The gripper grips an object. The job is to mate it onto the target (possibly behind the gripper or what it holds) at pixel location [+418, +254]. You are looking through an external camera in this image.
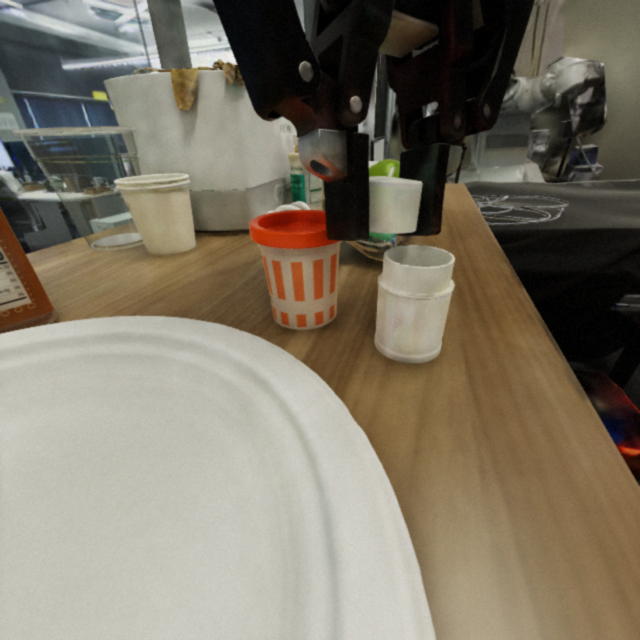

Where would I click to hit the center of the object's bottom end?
(378, 227)

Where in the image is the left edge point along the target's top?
(383, 253)

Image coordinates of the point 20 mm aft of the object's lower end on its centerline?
(383, 178)

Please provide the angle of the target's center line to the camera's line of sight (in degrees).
71.5°

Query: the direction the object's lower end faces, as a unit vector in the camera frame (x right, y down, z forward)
[-0.04, 0.91, 0.41]

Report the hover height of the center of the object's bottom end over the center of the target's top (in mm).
9.7 mm

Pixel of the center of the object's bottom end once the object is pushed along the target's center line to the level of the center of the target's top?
(376, 249)

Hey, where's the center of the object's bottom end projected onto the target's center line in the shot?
(421, 232)

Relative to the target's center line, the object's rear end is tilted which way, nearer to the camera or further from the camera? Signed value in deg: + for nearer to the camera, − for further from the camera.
-7.2

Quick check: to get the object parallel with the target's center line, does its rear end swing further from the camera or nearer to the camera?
Nearer

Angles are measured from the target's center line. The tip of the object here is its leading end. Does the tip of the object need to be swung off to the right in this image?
Yes.

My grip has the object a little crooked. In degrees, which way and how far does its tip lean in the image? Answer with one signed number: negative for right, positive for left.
2.7°

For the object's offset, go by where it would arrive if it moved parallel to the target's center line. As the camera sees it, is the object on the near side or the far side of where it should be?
the far side
